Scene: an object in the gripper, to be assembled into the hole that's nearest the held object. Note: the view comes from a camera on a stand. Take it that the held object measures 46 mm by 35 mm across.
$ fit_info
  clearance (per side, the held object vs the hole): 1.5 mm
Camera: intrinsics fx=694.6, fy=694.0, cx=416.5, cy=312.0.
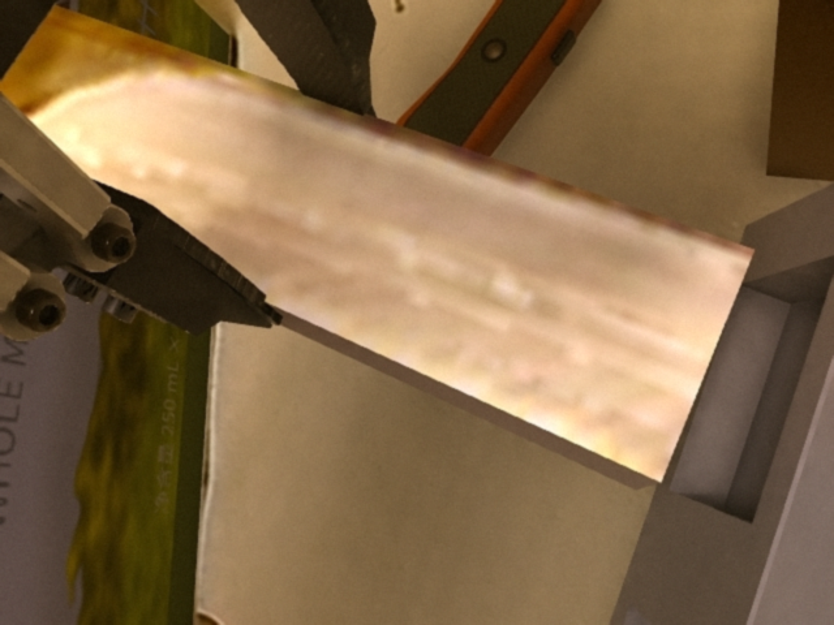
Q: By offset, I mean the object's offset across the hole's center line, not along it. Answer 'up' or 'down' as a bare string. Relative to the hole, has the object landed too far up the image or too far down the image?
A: down
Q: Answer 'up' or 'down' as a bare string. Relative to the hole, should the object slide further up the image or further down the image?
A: up
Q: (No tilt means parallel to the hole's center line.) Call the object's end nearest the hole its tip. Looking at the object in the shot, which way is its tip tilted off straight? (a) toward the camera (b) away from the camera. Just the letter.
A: a
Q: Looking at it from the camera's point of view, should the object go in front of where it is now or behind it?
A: front
